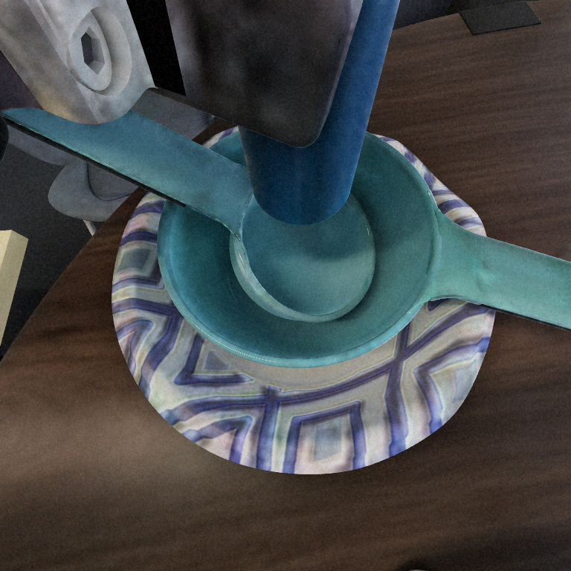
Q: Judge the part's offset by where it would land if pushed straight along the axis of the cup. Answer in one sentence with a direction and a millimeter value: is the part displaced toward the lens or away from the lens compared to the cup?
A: It is displaced 9.4 mm away from the lens.

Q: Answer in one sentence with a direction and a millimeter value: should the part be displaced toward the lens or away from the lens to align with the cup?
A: It should be displaced 9.4 mm toward the lens.

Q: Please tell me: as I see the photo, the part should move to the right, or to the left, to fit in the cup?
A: To the left

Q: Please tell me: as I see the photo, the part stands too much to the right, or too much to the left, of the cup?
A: Too much to the right
